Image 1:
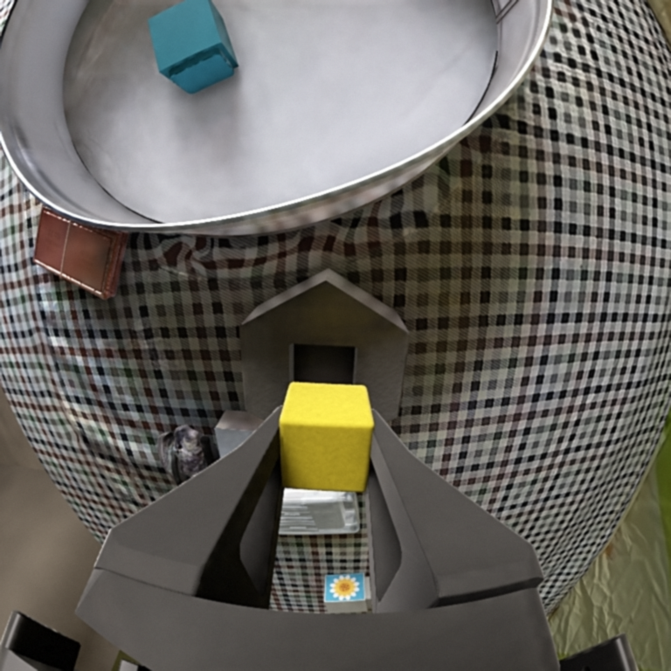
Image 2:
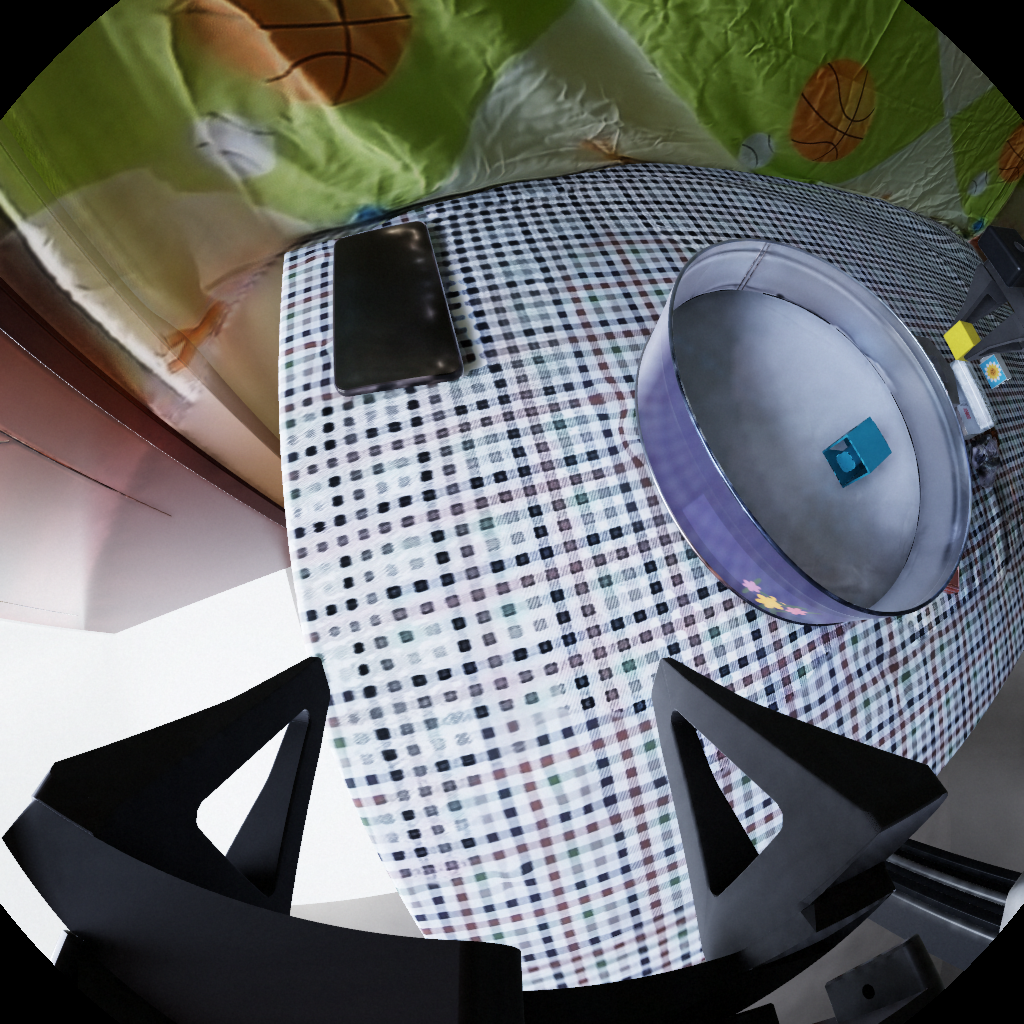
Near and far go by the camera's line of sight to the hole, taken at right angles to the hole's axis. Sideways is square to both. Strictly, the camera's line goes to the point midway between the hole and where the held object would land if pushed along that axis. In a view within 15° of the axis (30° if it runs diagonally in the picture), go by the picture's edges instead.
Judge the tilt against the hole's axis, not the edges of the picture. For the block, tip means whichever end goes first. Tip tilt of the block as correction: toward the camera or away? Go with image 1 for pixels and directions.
As correction, the tip should be tilted 3° toward the camera.
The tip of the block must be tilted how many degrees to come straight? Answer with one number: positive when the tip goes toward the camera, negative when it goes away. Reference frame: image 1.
+3°
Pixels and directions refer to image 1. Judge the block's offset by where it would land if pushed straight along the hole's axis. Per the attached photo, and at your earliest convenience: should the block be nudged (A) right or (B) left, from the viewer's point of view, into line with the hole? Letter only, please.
B
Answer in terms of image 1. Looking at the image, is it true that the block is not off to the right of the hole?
No
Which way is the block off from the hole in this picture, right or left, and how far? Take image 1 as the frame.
Right, 3 mm
